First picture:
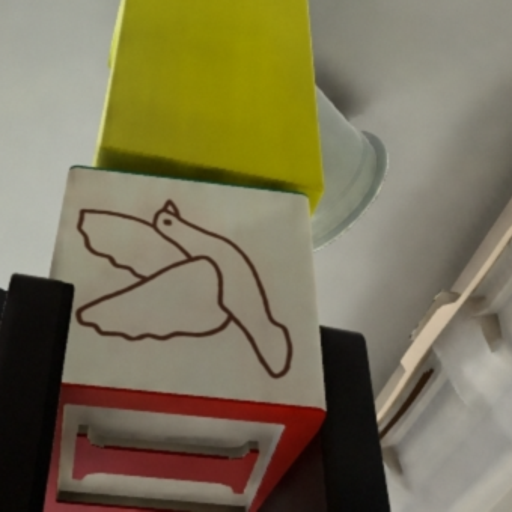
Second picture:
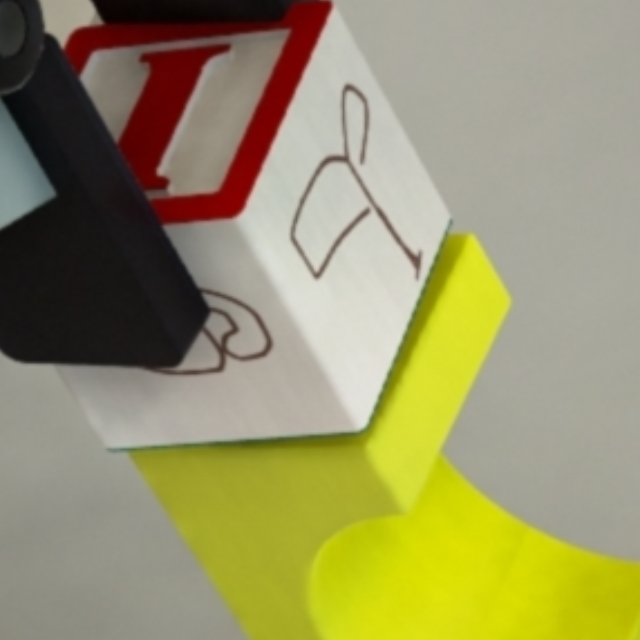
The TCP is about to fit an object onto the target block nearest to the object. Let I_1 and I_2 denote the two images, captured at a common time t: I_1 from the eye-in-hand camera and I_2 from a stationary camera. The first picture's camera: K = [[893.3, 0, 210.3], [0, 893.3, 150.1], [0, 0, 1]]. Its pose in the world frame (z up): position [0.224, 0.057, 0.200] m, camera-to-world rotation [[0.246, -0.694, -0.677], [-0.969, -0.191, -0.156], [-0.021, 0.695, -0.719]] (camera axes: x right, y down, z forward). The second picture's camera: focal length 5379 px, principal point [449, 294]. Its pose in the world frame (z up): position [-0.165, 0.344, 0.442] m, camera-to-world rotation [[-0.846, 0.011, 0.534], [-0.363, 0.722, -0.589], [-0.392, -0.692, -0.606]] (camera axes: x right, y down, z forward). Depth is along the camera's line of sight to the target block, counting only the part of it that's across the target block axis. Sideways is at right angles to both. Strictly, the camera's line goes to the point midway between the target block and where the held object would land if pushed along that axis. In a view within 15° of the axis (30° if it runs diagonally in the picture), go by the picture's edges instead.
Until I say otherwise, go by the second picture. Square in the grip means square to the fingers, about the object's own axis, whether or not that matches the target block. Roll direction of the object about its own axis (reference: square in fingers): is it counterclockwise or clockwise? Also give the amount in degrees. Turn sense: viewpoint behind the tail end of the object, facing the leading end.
Counterclockwise, 7°

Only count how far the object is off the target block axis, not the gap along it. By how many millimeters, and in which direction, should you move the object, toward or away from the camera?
1.2 mm away from the camera

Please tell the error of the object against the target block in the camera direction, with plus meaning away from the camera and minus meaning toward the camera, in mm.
-1.2 mm

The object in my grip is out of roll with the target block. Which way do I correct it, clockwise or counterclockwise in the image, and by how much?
Clockwise, by 5°.

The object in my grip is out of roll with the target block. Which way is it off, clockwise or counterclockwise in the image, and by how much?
Counterclockwise, by 5°.

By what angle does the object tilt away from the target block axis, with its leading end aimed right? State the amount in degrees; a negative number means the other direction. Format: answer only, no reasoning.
0
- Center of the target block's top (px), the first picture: [189, 242]
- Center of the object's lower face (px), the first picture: [175, 254]
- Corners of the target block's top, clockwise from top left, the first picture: [99, 146], [327, 190], [262, 321], [66, 288]
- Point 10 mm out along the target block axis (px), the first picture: [185, 302]
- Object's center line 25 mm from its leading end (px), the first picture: [165, 426]
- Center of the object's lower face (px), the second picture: [280, 333]
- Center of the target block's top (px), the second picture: [297, 338]
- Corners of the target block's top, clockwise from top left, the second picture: [232, 234], [477, 229], [367, 448], [117, 446]
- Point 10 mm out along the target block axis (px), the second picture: [256, 268]
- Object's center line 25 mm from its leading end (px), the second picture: [174, 154]
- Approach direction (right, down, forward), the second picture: [0.39, 0.69, 0.61]
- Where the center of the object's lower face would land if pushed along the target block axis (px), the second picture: [290, 351]
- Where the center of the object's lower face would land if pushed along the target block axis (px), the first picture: [176, 240]
